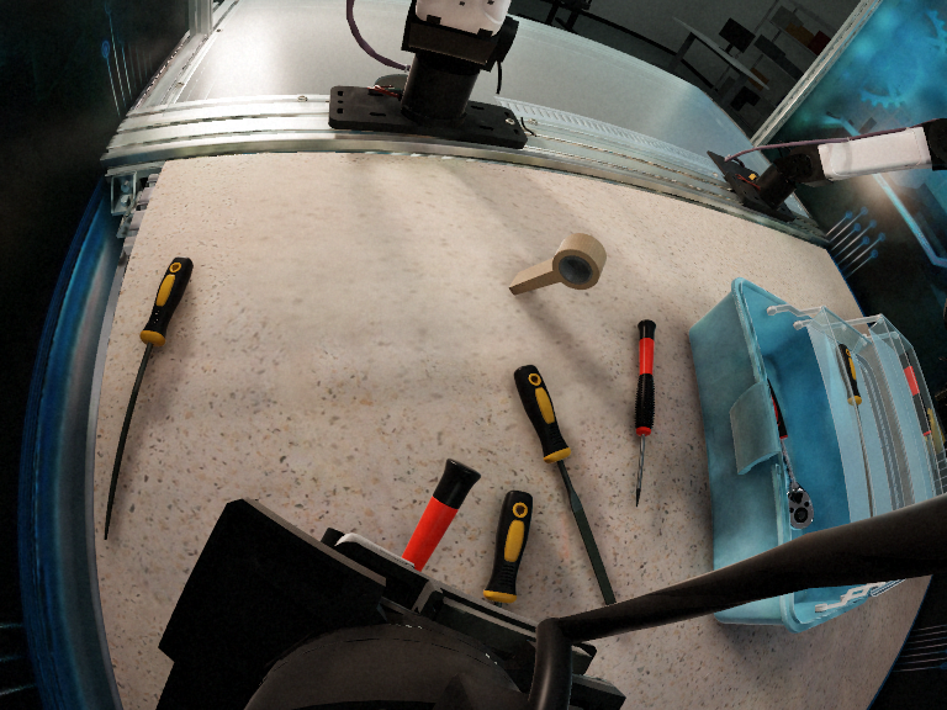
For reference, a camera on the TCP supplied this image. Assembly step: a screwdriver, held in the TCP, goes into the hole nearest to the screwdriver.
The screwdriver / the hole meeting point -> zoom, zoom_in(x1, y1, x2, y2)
zoom_in(270, 200, 730, 660)
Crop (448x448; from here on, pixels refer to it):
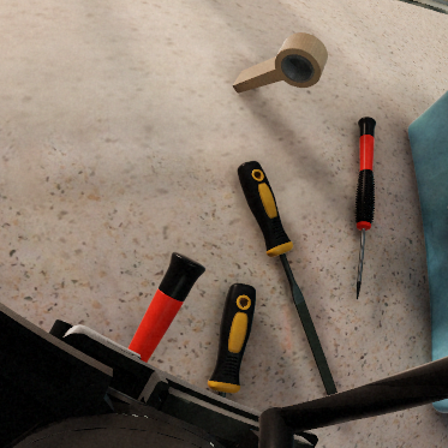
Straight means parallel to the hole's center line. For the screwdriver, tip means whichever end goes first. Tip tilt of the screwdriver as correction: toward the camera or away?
As correction, the tip should be tilted 23° away from the camera.
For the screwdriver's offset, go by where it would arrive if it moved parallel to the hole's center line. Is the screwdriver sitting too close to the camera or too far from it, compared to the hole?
Too close
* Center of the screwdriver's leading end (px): (190, 258)
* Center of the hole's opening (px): (297, 68)
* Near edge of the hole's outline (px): (302, 58)
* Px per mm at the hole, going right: 1.6
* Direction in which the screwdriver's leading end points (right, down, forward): [0.46, -0.87, 0.19]
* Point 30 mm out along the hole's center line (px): (283, 97)
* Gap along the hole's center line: 146.9 mm
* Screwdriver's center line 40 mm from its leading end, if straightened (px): (142, 343)
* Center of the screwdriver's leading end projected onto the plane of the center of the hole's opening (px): (298, 53)
